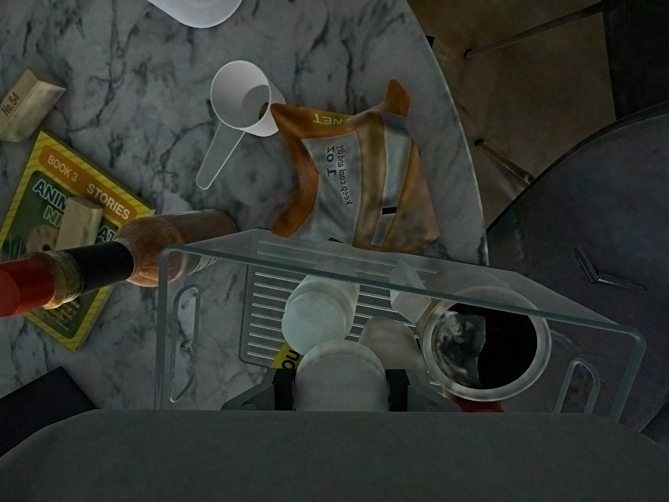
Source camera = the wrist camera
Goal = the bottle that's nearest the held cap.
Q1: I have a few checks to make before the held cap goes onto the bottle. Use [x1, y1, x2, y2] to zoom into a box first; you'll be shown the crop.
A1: [210, 272, 440, 502]
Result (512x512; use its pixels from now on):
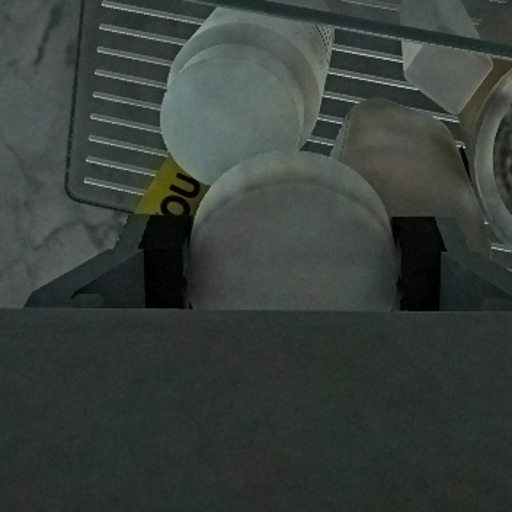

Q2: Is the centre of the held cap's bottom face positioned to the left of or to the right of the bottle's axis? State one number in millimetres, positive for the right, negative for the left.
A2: 25.0

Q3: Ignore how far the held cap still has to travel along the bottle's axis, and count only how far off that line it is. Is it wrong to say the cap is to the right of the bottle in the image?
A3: No

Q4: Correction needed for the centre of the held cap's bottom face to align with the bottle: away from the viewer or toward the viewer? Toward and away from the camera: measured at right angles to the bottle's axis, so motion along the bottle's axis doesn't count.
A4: toward

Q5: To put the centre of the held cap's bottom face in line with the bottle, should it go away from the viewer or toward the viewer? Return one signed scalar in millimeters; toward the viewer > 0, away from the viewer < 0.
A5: 4.2

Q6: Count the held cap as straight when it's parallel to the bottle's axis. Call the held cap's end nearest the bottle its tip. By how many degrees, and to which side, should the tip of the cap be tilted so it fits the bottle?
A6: 7° to the right

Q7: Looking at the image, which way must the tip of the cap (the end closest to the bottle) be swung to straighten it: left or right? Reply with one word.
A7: right

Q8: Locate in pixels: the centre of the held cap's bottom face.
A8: x=291, y=241

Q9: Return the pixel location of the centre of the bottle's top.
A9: x=228, y=124

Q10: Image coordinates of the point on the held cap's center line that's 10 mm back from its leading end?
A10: x=291, y=268

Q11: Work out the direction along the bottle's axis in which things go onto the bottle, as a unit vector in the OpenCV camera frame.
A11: [0.14, -0.19, 0.97]

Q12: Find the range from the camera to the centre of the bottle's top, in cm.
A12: 20.8 cm

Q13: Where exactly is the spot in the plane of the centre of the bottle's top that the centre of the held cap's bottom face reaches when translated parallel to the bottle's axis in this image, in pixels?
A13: x=306, y=167
